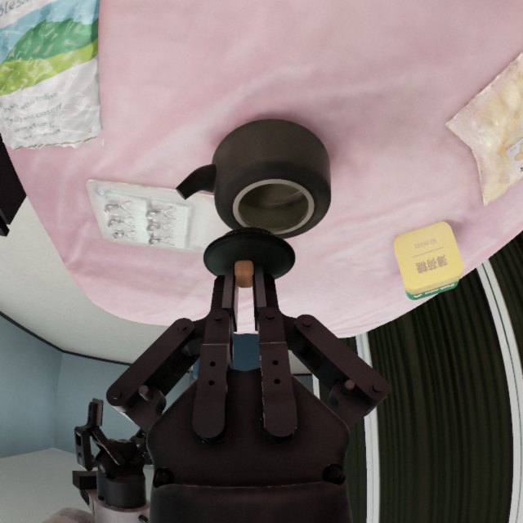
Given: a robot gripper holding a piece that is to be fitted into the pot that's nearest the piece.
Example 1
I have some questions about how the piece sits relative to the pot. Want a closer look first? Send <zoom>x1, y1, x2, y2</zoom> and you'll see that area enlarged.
<zoom>180, 150, 360, 330</zoom>
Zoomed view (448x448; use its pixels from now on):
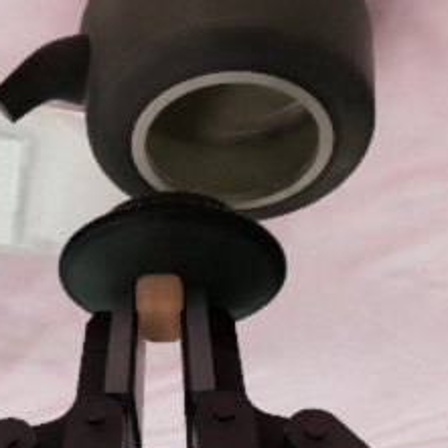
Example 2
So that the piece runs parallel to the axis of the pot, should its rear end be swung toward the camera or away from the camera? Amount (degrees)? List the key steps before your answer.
Leading end at x=172, y=239
20 mm back along its center line: x=172, y=303
If it were straight, that would be at x=172, y=304
The difference has a component of 0.4 px toward the camera
At about 1.91 px/mm, that's 0.4 / 1.91 = 0.2 mm
Its rear end leans asin(0.2 / 20) = 1° that way, so its leading end points away from the camera
Answer: away, 1 degree
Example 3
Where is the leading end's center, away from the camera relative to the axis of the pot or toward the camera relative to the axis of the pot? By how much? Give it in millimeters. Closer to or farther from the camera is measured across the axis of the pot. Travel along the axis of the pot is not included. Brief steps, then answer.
Leading end at x=172, y=239, pot at x=233, y=149
Gap along the axis ≈ 25.4 mm
Pushed straight in, it lands at x=173, y=168
Its miss has a component of 18.2 px away from the camera
Scale that way ≈ 2.29 px/mm
Offset = 18.2 / 2.29 = 7.9 mm
Answer: away, 7.9 mm
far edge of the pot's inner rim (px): x=231, y=203
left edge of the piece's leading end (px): x=96, y=242
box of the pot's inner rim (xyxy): [145, 83, 320, 203]
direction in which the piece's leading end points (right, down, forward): [-0.03, -0.85, 0.53]
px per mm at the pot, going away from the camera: 2.4
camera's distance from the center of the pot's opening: 18.6 cm
